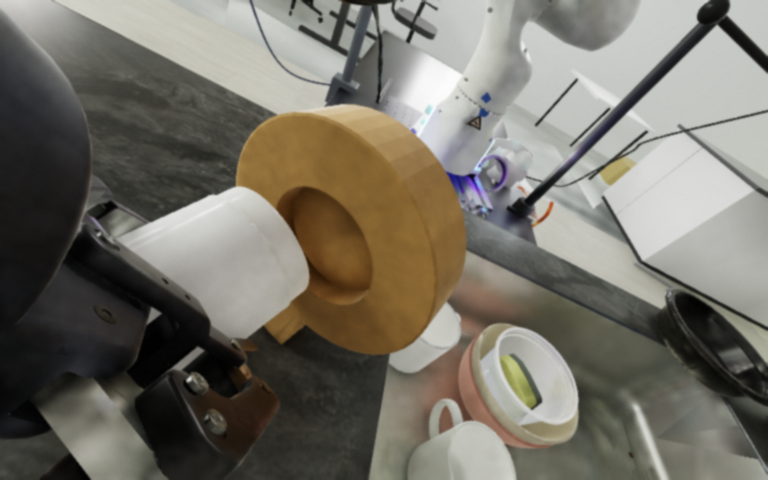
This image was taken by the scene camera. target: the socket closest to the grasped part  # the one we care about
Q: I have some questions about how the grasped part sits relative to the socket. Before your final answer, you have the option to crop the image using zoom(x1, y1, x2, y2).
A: zoom(150, 110, 460, 420)
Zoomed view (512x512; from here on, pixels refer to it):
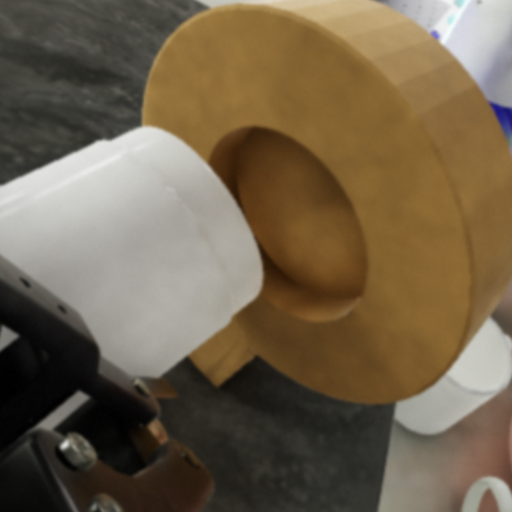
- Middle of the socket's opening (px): (280, 229)
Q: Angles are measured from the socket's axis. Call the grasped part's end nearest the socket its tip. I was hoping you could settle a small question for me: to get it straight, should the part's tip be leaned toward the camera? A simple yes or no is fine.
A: No
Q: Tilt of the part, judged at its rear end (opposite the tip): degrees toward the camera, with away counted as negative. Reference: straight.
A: -11°
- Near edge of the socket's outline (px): (348, 196)
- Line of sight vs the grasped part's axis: 70 degrees
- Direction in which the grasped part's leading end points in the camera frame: [0.63, -0.51, 0.58]
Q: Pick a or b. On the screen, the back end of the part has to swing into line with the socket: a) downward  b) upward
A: b
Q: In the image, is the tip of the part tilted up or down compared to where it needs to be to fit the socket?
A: up
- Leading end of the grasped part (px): (199, 215)
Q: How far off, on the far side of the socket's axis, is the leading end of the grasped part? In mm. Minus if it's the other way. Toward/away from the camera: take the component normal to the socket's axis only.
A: 22.1
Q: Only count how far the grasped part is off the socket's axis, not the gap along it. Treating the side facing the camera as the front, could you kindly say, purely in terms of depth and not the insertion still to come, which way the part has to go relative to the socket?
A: Toward the front
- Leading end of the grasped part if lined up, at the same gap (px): (259, 242)
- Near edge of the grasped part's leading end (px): (233, 193)
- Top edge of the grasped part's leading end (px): (141, 131)
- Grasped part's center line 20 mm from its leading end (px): (147, 247)
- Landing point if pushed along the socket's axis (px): (220, 204)
